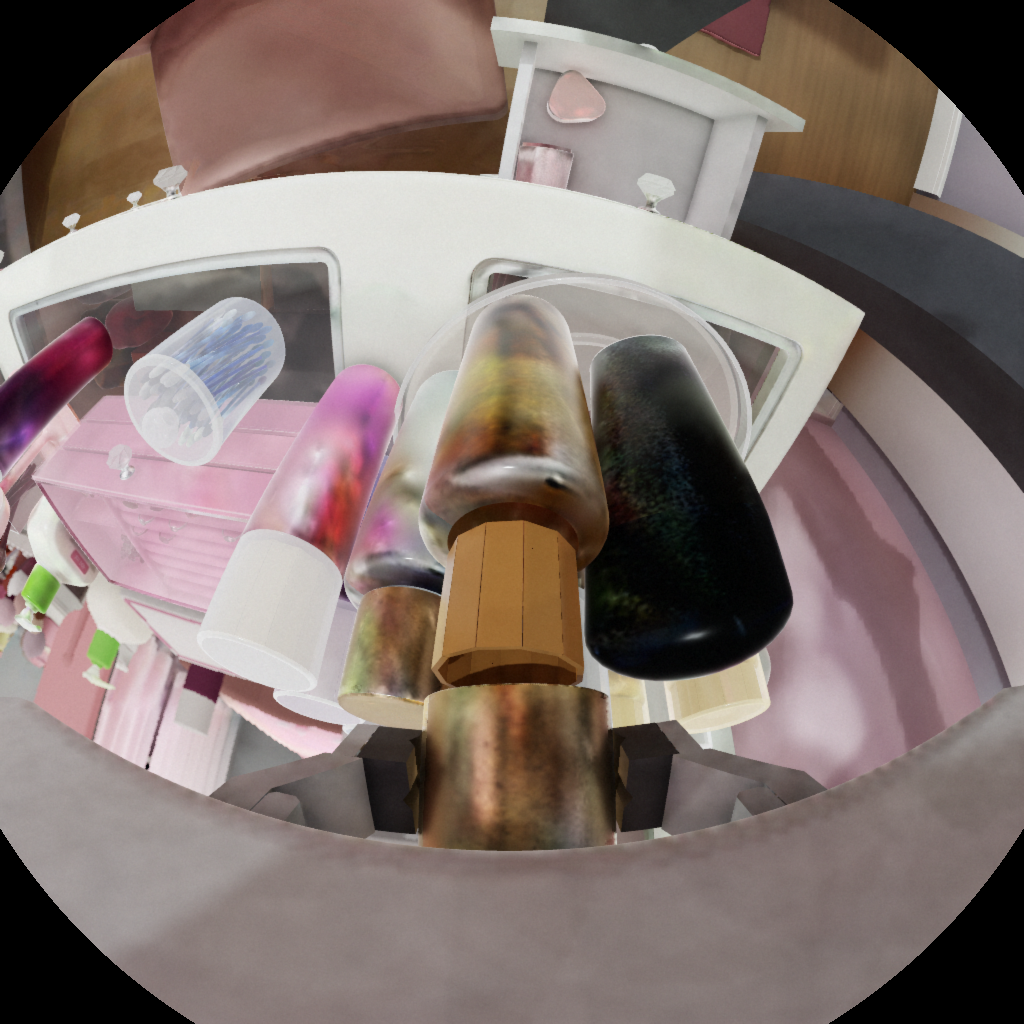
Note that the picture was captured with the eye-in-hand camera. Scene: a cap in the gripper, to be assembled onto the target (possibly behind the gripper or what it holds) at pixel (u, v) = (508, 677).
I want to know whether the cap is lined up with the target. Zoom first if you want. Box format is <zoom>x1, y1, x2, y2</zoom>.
<zoom>380, 600, 670, 890</zoom>
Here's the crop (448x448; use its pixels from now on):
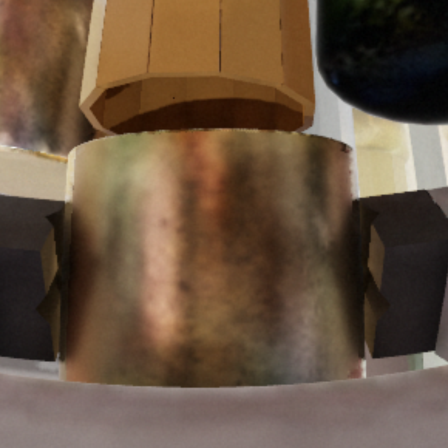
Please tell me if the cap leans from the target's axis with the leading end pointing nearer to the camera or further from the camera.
Nearer
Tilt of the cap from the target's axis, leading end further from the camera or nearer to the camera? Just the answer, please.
Nearer
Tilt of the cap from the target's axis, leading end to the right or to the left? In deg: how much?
1.2 deg left
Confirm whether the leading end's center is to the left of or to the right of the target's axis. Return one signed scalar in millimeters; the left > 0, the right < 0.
-2.0
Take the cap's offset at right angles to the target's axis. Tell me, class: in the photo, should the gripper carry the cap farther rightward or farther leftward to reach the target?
It should carry it farther leftward.
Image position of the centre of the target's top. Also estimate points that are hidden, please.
[198, 120]
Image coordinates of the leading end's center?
[212, 163]
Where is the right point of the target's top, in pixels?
[317, 120]
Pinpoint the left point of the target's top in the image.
[81, 115]
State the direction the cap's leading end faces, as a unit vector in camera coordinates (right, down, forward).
[0.00, -0.78, 0.62]
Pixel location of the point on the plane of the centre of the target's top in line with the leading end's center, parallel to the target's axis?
[212, 120]
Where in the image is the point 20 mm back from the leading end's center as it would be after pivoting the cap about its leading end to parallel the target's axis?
[210, 302]
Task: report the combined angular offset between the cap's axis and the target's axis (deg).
5.0
